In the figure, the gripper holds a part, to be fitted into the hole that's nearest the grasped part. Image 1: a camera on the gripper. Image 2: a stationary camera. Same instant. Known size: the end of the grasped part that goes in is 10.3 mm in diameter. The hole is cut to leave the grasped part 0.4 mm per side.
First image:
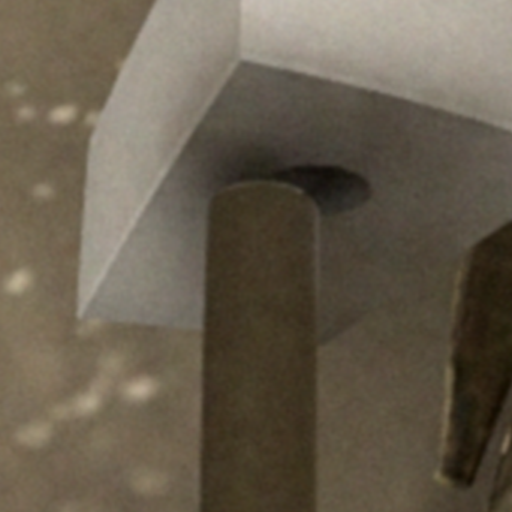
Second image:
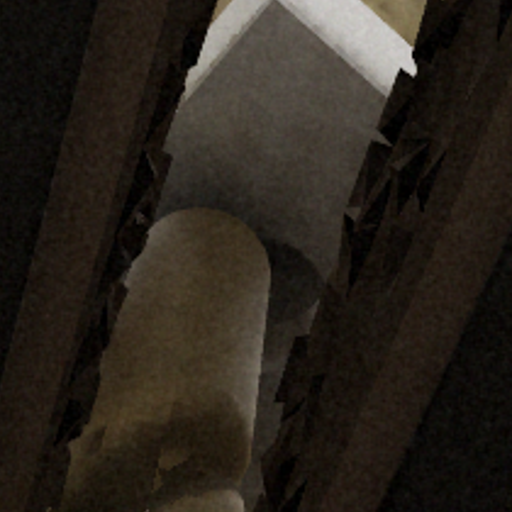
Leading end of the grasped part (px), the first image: (261, 203)
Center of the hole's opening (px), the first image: (314, 191)
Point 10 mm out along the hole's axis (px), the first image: (314, 282)
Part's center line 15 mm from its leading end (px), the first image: (259, 346)
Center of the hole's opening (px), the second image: (257, 305)
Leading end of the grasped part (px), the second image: (202, 271)
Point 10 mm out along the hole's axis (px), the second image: (251, 351)
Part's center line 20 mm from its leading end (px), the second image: (181, 362)
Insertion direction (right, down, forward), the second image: [-0.01, -0.41, 0.91]
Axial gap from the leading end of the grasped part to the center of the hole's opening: 2.5 mm
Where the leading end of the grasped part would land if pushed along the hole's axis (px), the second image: (204, 261)
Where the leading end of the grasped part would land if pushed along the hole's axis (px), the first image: (262, 181)

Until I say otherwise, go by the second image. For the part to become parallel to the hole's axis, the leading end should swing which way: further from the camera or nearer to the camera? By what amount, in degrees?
1° nearer

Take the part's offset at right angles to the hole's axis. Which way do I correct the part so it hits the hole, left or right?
right

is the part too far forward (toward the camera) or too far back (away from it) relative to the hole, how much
too far forward, 2.7 mm

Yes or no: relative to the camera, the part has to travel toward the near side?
No
